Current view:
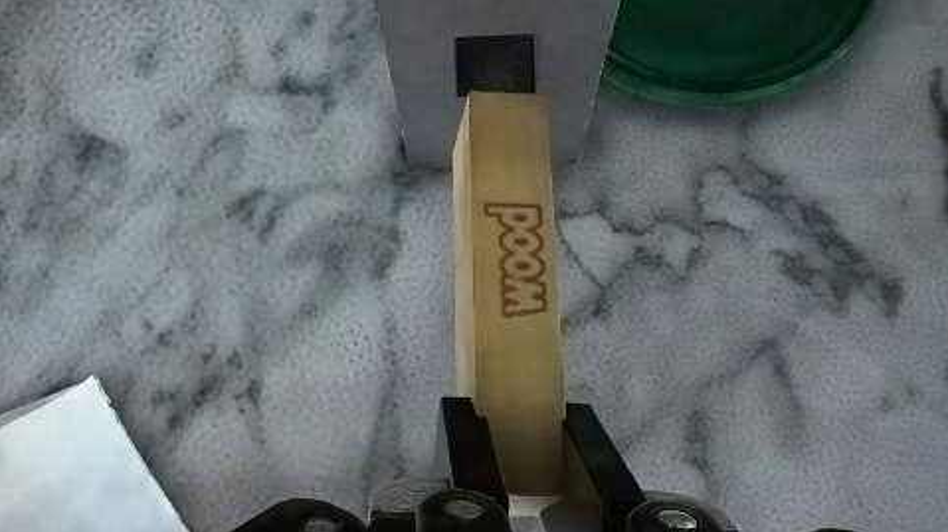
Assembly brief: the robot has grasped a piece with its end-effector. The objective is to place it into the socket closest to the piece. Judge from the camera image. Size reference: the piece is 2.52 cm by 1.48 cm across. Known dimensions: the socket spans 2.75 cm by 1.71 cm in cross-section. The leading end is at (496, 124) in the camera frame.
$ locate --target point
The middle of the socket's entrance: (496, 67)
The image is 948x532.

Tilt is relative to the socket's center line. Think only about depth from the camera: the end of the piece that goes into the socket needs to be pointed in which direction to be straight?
Toward the camera
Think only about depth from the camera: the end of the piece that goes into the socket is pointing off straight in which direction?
Away from the camera
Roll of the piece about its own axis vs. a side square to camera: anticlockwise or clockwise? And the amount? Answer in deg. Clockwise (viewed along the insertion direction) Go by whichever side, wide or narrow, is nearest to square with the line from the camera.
clockwise, 11°
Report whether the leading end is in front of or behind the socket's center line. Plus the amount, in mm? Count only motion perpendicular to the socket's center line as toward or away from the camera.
behind, 0.6 mm
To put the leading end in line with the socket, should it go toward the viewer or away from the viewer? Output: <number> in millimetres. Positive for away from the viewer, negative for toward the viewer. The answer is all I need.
-0.6
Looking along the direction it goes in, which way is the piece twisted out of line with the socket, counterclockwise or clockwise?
It's twisted 9° clockwise out of line.
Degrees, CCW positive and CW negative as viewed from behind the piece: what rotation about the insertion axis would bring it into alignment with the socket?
9°
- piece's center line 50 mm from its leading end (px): (505, 366)
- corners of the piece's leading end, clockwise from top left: (468, 89), (546, 92), (521, 155), (452, 153)
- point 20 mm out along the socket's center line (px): (498, 159)
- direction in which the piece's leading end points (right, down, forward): [0.03, -0.92, 0.40]
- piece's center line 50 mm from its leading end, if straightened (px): (501, 373)
